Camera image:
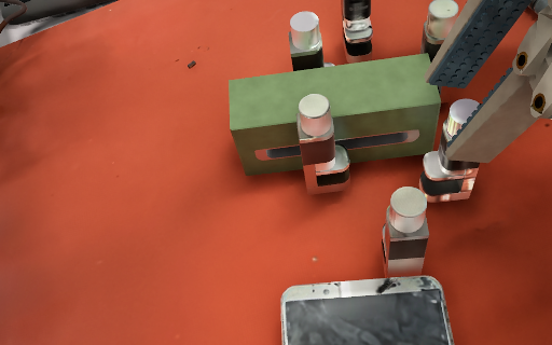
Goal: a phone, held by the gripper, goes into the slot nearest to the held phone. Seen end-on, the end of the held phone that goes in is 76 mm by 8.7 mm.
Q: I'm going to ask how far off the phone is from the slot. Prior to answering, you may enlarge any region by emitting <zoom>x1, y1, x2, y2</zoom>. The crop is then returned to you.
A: <zoom>150, 25, 470, 345</zoom>
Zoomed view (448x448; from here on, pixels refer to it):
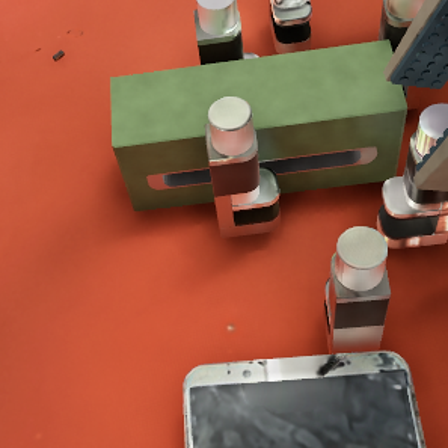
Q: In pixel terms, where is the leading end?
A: [293, 360]
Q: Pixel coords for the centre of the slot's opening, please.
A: [261, 169]
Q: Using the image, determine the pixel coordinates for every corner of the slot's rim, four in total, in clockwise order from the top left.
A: [161, 174], [361, 149], [360, 163], [165, 187]
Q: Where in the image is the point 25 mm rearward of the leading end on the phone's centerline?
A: [301, 433]
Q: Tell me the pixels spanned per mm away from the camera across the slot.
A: 1.4
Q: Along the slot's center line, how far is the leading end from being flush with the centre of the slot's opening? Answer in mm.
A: 77.9 mm
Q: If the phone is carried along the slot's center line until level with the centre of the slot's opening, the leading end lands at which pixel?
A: [266, 172]
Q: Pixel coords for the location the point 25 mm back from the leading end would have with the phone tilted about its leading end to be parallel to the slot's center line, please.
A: [304, 433]
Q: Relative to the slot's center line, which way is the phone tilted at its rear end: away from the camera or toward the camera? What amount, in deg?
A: 0°
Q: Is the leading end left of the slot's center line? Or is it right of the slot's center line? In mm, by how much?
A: right, 1.6 mm
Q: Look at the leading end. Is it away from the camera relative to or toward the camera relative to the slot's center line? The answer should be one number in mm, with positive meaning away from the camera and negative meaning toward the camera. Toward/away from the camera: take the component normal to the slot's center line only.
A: 2.7
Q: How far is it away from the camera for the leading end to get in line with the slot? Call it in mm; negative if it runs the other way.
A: -2.7
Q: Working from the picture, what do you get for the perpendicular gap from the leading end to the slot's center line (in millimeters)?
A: 3.1 mm
